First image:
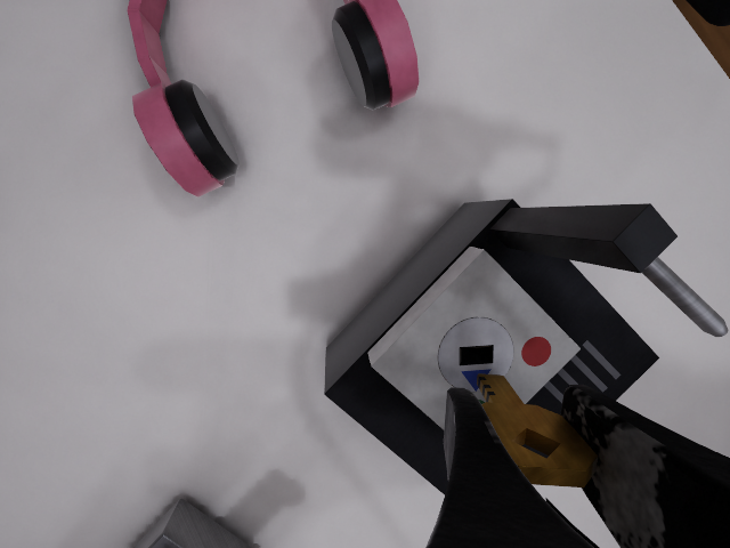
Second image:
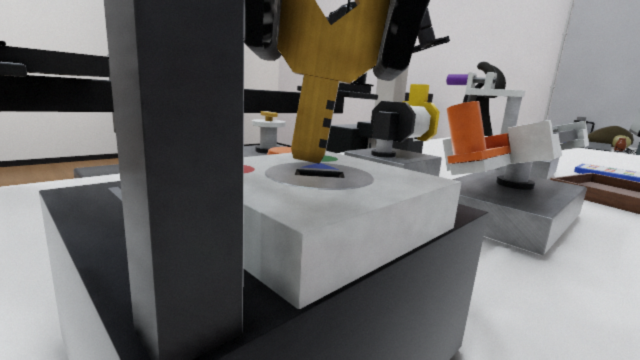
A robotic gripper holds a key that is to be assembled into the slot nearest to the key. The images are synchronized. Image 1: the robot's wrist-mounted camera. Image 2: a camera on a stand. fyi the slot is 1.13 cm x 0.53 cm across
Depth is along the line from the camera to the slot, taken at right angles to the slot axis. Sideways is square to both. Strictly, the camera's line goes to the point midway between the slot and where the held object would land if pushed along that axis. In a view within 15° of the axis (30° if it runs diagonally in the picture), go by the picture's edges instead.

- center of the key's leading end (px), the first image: (488, 376)
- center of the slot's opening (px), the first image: (476, 355)
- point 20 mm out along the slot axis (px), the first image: (499, 377)
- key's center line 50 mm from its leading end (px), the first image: (544, 466)
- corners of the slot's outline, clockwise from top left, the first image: (460, 348), (491, 346), (491, 361), (460, 364)
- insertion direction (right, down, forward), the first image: [-0.09, -0.16, 0.98]
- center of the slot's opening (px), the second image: (319, 173)
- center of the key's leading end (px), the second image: (306, 160)
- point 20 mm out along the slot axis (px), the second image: (324, 98)
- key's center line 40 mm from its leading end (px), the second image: (333, 17)
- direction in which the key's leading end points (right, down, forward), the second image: [-0.19, 0.96, 0.23]
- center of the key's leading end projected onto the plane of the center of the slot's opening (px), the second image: (306, 166)
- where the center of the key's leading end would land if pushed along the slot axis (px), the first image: (486, 374)
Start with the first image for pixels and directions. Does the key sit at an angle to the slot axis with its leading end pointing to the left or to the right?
right
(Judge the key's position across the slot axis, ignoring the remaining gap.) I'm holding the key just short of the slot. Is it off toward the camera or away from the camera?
It's off away from the camera.
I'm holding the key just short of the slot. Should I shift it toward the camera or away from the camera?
I should shift it toward the camera.
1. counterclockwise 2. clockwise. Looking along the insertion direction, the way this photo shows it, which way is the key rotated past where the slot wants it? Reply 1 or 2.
2
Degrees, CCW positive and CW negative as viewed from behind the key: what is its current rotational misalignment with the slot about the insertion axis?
-5°
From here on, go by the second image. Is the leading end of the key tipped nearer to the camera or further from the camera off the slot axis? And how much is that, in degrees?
nearer, 1°
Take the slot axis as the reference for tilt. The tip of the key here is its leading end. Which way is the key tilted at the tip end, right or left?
Left
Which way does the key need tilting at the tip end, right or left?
Right
